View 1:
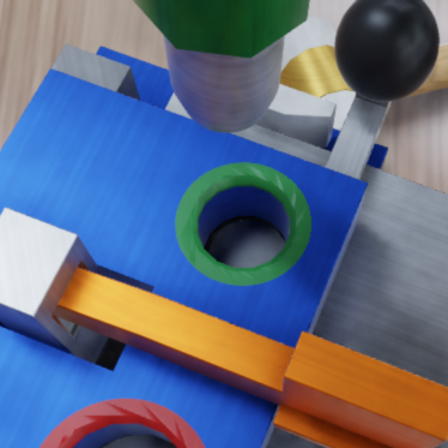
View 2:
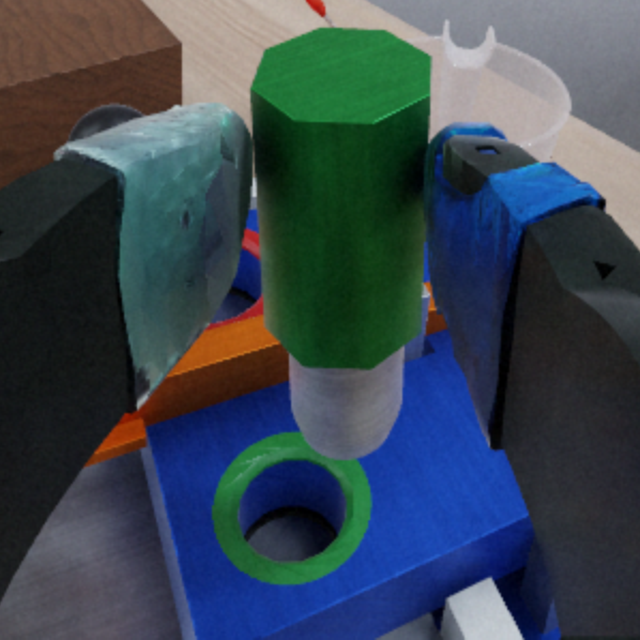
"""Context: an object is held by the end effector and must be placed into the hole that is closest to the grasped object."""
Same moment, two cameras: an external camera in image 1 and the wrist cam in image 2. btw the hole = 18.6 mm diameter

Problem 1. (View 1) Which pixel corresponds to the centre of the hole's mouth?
(243, 222)
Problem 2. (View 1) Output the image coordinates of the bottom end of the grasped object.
(225, 94)
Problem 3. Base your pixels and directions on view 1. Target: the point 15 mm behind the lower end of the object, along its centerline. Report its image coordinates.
(224, 28)
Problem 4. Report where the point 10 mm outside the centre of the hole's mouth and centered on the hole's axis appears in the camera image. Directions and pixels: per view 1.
(241, 196)
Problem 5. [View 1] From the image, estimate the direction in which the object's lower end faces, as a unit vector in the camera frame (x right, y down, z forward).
[-0.08, 0.24, 0.97]
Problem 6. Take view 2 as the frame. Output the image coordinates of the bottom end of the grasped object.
(347, 418)
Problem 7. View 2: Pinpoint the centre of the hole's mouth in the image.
(293, 502)
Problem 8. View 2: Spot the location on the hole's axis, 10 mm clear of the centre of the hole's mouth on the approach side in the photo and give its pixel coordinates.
(296, 463)
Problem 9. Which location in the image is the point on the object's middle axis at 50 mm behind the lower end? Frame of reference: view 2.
(345, 157)
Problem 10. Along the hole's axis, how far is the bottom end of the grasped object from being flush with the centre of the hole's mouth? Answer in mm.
27.3 mm
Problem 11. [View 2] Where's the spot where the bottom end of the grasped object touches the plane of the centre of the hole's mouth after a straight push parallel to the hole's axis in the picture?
(335, 530)
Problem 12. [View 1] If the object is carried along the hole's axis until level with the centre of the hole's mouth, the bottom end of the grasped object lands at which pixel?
(235, 183)
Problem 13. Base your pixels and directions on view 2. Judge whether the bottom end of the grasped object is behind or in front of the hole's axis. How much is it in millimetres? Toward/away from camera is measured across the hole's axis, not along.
in front, 4.7 mm
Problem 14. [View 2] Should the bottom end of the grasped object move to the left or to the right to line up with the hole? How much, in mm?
left, 7.6 mm
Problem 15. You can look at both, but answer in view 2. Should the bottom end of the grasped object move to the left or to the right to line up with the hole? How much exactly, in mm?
left, 7.6 mm
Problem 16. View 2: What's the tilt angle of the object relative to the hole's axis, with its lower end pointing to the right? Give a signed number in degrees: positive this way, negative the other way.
+4
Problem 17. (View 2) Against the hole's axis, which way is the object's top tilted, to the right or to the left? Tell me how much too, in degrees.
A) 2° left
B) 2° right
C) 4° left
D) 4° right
C
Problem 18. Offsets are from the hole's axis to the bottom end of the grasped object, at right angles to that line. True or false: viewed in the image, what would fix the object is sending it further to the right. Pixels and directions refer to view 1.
True
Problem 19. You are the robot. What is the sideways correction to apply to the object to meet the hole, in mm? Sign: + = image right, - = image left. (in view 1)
+0.9 mm
